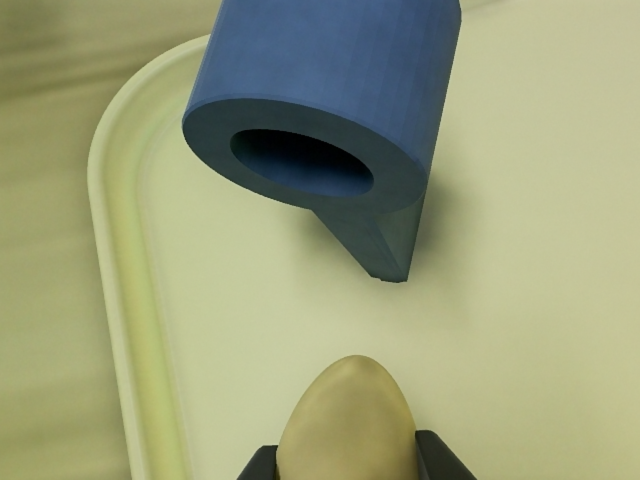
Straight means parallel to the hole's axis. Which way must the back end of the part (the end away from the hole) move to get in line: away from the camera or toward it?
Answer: Away from the camera
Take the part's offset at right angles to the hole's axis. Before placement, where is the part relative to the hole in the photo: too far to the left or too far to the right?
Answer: It's too far to the right.
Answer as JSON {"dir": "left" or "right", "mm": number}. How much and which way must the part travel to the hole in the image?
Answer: {"dir": "left", "mm": 16.4}
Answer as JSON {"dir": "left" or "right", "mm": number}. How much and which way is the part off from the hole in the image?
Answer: {"dir": "right", "mm": 16.4}
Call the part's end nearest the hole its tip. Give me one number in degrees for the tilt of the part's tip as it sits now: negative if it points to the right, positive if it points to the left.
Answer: +8°
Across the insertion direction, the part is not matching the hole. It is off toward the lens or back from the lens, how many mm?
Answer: Back from the lens, 3.8 mm.
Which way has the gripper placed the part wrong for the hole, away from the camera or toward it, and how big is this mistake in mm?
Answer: Away from the camera, 3.8 mm.
